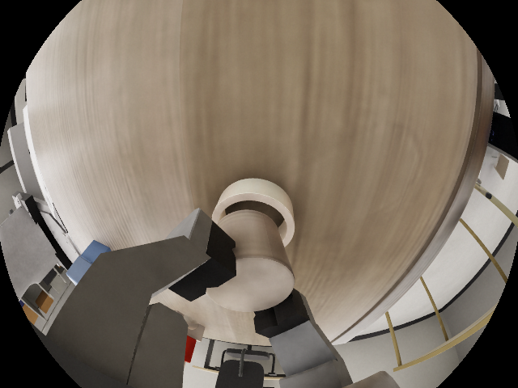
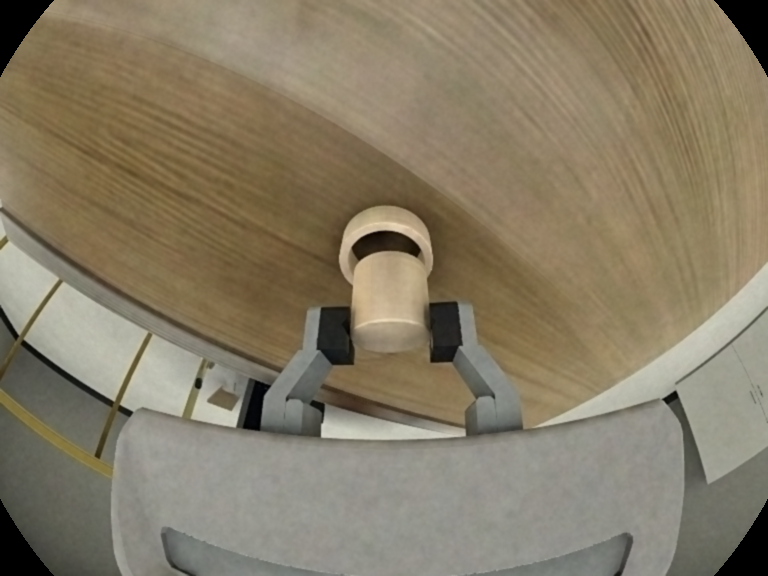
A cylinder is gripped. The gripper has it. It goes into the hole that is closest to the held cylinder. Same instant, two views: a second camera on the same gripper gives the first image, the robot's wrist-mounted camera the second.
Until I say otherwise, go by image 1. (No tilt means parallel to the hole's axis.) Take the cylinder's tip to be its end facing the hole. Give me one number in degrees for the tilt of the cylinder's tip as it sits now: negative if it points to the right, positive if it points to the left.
+9°
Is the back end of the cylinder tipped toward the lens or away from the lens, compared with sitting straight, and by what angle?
Toward the lens, 10°
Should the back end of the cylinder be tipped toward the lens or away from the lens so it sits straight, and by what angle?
Away from the lens, 10°
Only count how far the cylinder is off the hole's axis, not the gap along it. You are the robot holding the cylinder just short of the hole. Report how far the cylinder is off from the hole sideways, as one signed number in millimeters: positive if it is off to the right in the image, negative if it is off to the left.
-2 mm
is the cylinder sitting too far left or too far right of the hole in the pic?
too far left
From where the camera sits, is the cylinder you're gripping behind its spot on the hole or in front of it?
In front
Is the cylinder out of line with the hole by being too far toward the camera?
Yes
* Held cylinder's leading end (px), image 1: (246, 238)
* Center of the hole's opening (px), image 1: (251, 229)
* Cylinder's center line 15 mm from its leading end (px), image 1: (247, 261)
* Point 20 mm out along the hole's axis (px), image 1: (246, 262)
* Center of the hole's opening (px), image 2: (385, 263)
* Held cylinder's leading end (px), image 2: (390, 272)
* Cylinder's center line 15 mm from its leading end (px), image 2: (390, 305)
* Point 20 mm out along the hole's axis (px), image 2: (384, 296)
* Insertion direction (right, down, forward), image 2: [0.02, -0.69, 0.72]
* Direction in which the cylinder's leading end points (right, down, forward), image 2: [0.00, -0.84, 0.54]
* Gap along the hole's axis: 7 mm
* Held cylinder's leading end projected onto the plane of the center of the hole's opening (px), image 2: (390, 261)
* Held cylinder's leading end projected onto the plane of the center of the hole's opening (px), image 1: (248, 227)
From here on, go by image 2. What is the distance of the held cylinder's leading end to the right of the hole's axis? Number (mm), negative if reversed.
2
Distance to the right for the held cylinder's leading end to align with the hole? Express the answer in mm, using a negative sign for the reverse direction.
-2
